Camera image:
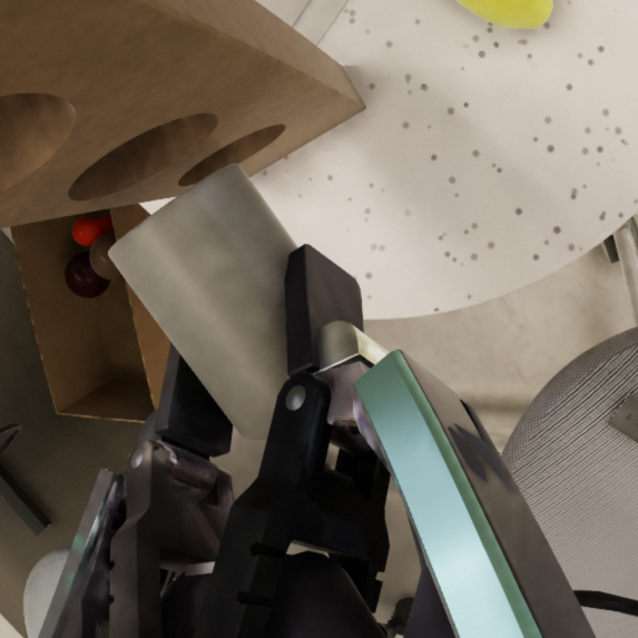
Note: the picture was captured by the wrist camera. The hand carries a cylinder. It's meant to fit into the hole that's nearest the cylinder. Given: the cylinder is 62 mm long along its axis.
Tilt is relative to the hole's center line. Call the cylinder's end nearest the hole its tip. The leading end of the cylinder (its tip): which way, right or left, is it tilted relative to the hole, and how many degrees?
Left, 7.9°

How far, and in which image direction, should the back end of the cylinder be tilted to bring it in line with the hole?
7.9° to the left

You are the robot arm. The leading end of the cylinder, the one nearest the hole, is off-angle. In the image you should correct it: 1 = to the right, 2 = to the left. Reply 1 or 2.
1

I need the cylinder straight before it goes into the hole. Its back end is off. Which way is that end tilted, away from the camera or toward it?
Away from the camera.

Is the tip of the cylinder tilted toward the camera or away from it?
toward

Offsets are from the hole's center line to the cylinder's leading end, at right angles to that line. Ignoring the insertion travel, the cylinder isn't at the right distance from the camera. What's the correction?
Bring it closer to the camera.

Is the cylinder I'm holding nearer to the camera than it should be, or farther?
It's farther than it should be.
